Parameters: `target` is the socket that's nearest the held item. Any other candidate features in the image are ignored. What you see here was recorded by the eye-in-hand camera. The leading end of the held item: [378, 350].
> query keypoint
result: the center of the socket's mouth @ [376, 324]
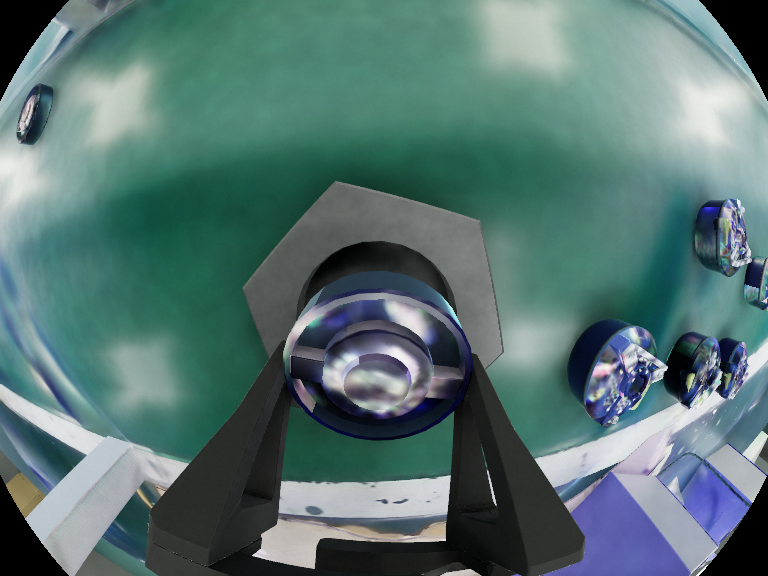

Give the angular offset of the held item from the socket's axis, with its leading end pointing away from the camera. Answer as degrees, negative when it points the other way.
-9
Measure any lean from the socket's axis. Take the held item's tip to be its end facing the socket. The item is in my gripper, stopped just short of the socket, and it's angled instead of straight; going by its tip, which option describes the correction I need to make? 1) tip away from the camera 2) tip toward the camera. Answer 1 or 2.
1
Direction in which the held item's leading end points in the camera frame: [0.00, -0.36, 0.93]
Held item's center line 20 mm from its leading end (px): [377, 382]
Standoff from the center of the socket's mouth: 10.3 mm
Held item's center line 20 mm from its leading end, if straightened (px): [378, 374]
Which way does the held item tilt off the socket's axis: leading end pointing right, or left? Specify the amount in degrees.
Right, 1°
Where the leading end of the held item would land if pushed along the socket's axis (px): [378, 340]
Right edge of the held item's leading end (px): [460, 350]
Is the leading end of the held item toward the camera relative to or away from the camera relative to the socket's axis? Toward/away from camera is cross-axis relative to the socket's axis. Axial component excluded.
Away
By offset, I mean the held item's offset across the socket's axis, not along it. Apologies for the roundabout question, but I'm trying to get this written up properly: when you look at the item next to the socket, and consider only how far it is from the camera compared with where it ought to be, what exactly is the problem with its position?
It's too far from the camera
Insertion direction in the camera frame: [-0.01, -0.20, 0.98]
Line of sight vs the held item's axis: 33°
